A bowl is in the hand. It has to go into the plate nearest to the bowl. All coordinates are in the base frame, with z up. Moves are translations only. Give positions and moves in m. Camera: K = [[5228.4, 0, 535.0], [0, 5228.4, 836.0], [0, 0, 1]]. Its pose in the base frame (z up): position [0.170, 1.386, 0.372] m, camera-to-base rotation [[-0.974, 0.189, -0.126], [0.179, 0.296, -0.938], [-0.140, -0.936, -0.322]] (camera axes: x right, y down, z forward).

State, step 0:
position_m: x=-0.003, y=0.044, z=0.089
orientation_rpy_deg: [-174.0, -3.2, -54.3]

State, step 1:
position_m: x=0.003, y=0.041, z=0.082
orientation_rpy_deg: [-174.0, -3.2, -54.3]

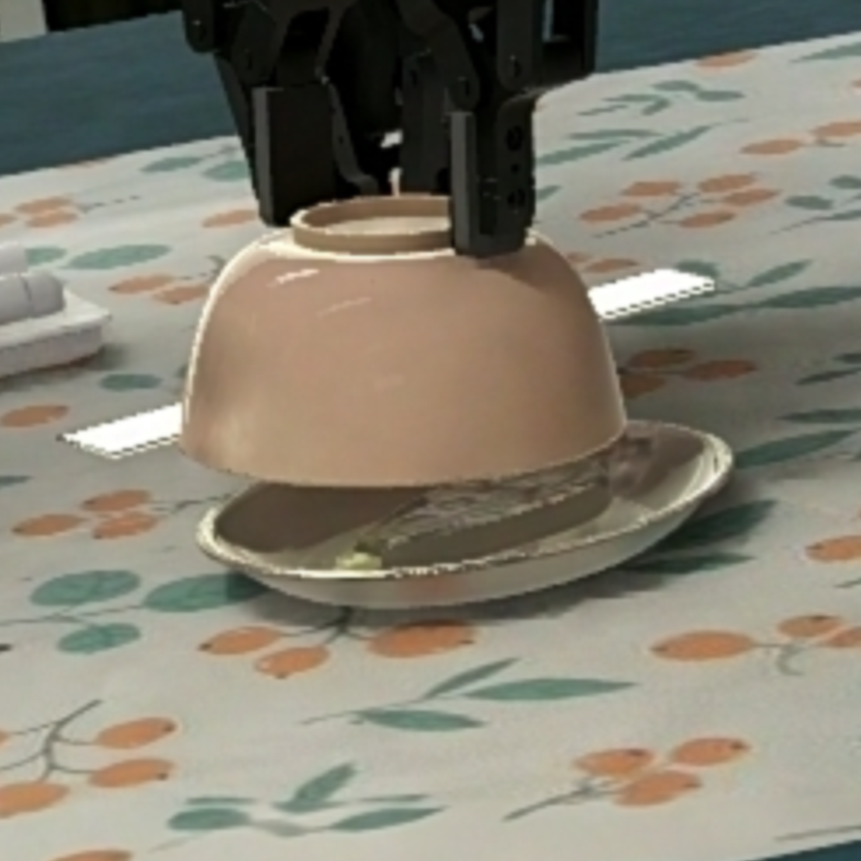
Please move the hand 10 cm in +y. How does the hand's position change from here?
x=0.000, y=0.100, z=0.000
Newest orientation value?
[-174.0, -3.2, -54.3]
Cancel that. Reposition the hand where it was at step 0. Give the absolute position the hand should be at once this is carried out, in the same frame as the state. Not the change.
x=-0.003, y=0.044, z=0.089
